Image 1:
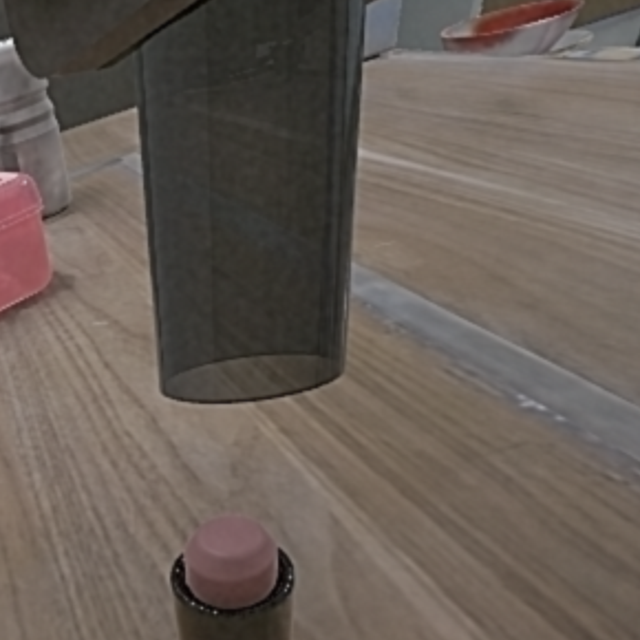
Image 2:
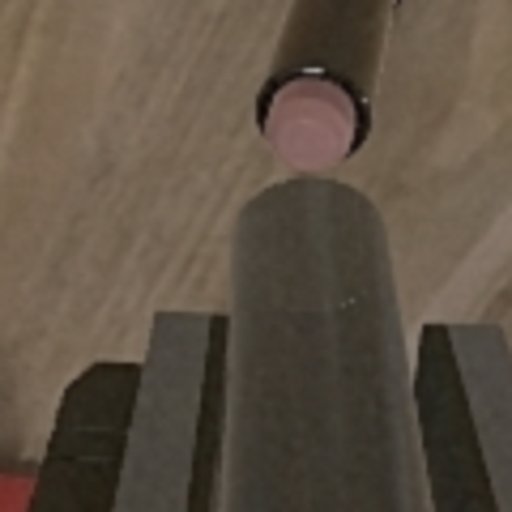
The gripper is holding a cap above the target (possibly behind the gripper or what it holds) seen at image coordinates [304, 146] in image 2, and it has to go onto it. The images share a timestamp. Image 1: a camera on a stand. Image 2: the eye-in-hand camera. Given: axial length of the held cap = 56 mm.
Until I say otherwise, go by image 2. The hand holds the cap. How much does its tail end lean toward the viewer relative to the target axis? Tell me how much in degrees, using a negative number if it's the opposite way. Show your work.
Leading end at [308, 247]
30 mm back along its center line: [318, 406]
If it were straight, that would be at [262, 438]
The difference has a component of 38.4 px toward the viewer
At about 6.76 px/mm, that's 38.4 / 6.76 = 5.7 mm
Its tail end leans asin(5.7 / 30) = 11° that way, so its leading end points away from the viewer
=> 11

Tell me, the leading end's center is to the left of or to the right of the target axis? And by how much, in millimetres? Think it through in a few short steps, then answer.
Leading end at [308, 247], target at [304, 146]
Gap along the axis ≈ 19.8 mm
Pushed straight on, it lands at [331, 150]
Its miss has a component of 27.0 px to the right
Scale that way ≈ 7.72 px/mm
Offset = 27.0 / 7.72 = 3.5 mm
=> 3.5 mm right

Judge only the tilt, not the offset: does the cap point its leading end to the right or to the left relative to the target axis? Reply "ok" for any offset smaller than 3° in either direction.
Left

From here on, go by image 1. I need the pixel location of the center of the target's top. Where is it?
[228, 533]

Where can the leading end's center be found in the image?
[248, 377]

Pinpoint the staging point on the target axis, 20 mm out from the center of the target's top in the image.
[222, 389]

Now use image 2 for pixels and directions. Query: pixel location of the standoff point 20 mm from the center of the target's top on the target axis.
[278, 243]

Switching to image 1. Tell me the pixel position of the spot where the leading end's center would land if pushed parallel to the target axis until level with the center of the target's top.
[249, 519]

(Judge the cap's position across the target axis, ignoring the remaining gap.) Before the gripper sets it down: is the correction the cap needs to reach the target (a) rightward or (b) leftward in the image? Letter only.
b
